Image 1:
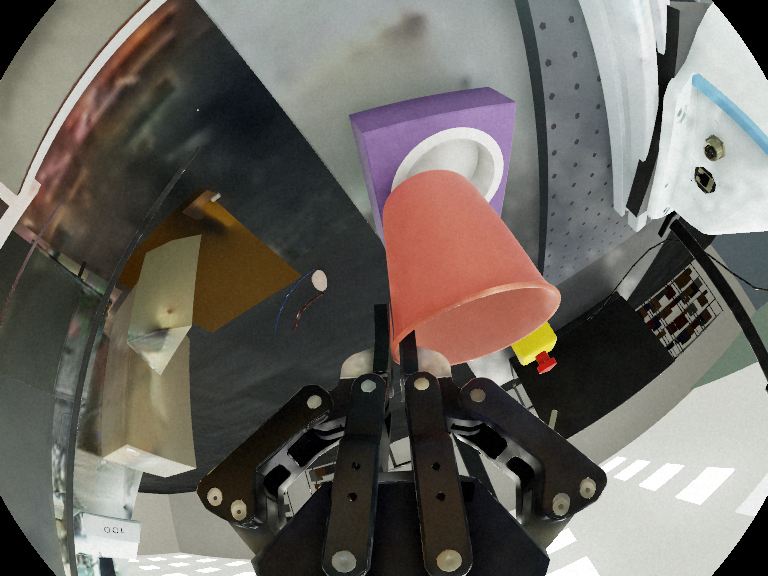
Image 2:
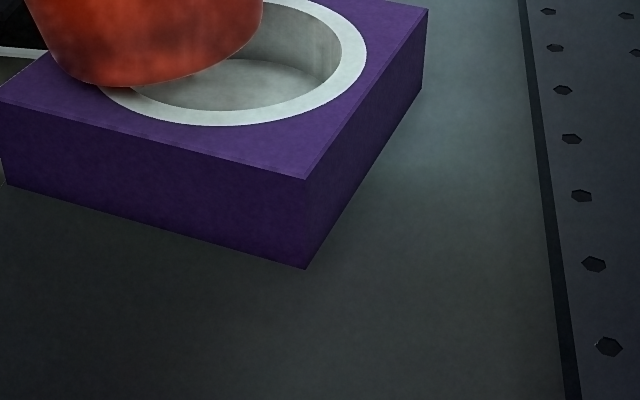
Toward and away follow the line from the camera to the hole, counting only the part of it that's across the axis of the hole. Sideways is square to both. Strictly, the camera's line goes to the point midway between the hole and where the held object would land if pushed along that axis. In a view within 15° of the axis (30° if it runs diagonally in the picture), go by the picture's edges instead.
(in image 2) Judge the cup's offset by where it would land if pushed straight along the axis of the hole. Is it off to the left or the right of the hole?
left

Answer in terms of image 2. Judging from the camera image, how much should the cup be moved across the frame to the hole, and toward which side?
18.0 mm toward the right

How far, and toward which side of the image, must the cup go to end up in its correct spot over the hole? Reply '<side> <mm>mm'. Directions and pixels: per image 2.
right 18.0mm

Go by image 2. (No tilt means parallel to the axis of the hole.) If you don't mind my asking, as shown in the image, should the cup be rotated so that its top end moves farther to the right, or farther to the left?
Its top end should move 8° farther to the right.

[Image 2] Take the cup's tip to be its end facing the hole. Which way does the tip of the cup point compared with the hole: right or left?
Right

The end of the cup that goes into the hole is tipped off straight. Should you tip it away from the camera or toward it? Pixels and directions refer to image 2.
away

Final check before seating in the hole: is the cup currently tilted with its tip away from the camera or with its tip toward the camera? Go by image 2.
It is tilted with its tip 2° toward the camera.

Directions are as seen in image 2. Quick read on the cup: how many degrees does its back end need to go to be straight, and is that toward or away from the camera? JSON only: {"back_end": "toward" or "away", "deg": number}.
{"back_end": "toward", "deg": 2}
